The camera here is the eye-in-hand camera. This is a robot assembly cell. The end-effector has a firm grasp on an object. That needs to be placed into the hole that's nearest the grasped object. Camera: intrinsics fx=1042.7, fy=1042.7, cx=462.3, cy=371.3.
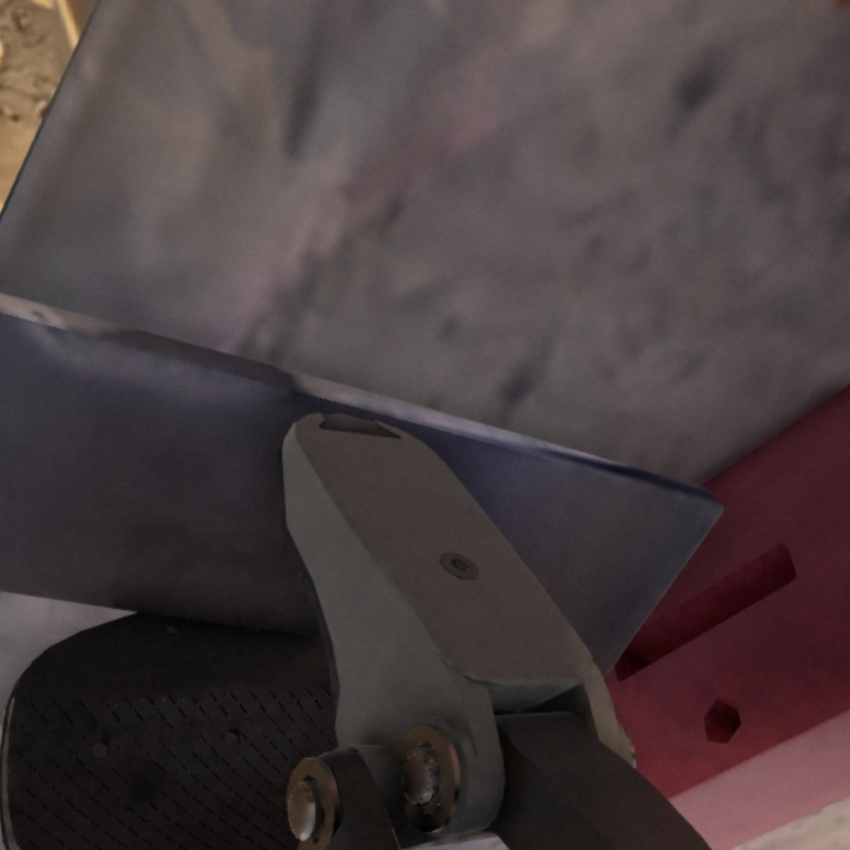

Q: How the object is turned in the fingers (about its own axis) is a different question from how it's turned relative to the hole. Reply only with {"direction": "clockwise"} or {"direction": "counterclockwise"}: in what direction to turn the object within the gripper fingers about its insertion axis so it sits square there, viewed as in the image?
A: {"direction": "clockwise"}

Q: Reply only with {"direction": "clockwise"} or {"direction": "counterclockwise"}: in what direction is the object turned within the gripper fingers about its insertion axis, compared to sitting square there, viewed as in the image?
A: {"direction": "counterclockwise"}

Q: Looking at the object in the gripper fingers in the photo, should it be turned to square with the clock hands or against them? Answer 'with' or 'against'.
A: with

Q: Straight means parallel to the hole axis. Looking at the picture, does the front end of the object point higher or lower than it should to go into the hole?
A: higher

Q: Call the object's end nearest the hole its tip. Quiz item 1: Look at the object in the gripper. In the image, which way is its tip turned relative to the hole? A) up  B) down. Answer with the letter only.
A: A

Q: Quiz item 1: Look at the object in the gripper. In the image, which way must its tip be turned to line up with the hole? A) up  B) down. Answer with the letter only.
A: B

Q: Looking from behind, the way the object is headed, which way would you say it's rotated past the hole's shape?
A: Counterclockwise.

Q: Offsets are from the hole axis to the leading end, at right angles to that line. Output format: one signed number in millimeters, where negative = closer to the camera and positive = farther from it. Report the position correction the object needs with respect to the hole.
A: 1.7
